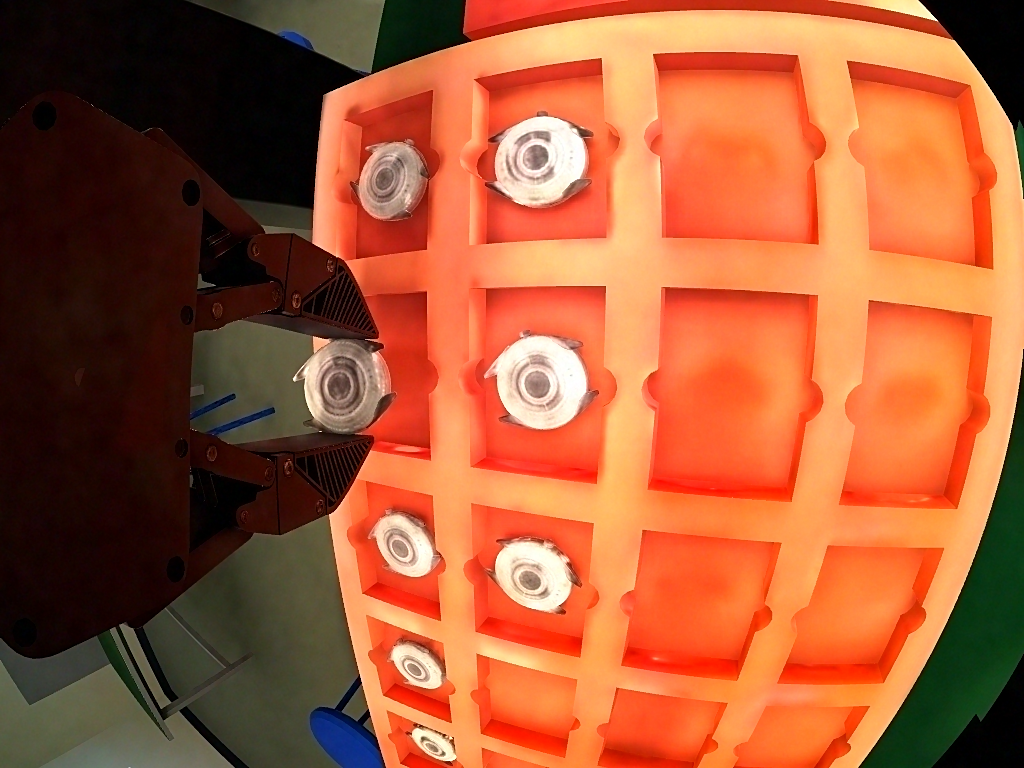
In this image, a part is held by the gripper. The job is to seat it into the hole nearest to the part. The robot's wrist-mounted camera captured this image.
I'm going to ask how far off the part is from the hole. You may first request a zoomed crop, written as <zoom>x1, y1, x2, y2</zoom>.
<zoom>290, 260, 580, 550</zoom>
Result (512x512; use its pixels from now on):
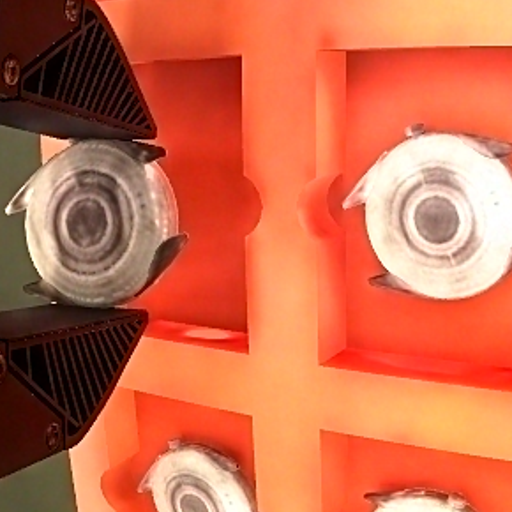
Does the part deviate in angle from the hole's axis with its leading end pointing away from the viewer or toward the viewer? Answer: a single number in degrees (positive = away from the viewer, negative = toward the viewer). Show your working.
Leading end at x=107, y=223
10 mm back along its center line: x=87, y=222
If it were straight, that would be at x=79, y=230
The difference has a component of 7.9 px toward the viewer
At about 2.75 px/mm, that's 7.9 / 2.75 = 2.9 mm
Its tail end leans asin(2.9 / 10) = 17° that way, so its leading end points away from the viewer
Final answer: 17
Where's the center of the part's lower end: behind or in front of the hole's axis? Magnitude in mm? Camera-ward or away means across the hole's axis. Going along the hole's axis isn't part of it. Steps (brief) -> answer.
Leading end at x=107, y=223, hole at x=159, y=204
Gap along the axis ≈ 27.9 mm
Pushed straight in, it lands at x=175, y=206
Its miss has a component of 15.3 px toward the viewer
Scale that way ≈ 2.65 px/mm
Offset = 15.3 / 2.65 = 5.8 mm
Final answer: In front, 5.8 mm
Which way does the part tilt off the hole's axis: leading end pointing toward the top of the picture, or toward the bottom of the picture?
Down
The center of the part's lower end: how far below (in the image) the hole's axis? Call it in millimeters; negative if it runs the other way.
1.7
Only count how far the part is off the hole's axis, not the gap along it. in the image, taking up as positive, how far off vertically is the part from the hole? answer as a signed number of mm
-1.7 mm
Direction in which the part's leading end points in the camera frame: [0.17, 0.03, 0.99]
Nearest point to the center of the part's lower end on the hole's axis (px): x=90, y=220
